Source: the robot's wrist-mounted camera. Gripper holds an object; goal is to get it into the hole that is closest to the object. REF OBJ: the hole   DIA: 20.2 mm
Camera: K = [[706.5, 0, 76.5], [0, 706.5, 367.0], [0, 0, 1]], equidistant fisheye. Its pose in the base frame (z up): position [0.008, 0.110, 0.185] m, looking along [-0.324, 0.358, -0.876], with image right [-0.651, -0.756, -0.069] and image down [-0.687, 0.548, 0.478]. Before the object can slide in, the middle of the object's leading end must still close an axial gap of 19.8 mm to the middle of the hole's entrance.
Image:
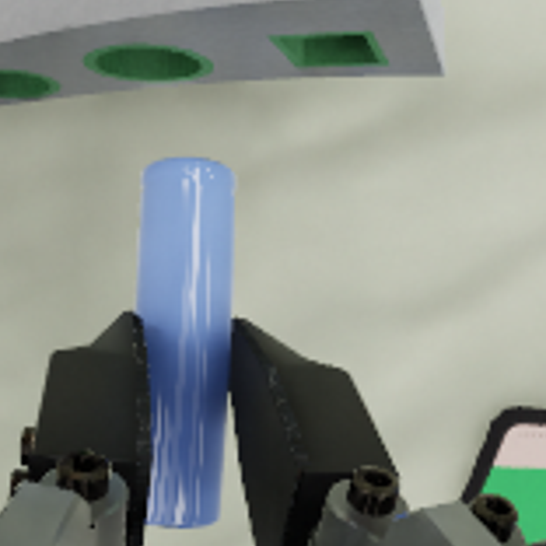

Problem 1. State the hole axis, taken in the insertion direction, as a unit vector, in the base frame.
[0.69, -0.63, -0.36]
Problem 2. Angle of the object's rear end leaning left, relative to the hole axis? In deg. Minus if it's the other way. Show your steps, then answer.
Leading end at x=188, y=171
50 mm back along its center line: x=176, y=438
If it were straight, that would be at x=173, y=432
The difference has a component of 2.4 px right
At about 5.33 px/mm, that's 2.4 / 5.33 = 0.5 mm
Its rear end leans asin(0.5 / 50) = 1° that way, so its leading end points left
So: -1
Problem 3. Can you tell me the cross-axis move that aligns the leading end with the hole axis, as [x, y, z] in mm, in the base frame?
[6.4, 5.7, 2.3]
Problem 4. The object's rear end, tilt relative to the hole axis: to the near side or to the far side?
Near side
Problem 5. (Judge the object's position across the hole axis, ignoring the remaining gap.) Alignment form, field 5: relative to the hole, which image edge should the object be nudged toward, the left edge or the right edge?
Left edge
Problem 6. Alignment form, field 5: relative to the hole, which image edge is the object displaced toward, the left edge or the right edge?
Right edge
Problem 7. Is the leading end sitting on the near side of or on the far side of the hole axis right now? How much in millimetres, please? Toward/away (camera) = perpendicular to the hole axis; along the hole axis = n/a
Hard to tell from this view: somewhere between 2.0 mm to the near side and 8.0 mm to the far side. I'd look again from closer, or from another side.
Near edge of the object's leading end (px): x=190, y=154
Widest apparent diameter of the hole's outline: 107 px
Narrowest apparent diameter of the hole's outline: 31 px
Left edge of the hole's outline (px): x=94, y=63
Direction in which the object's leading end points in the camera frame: [0.06, -1.00, 0.04]
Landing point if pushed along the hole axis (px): x=192, y=71
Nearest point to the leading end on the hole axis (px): x=143, y=166
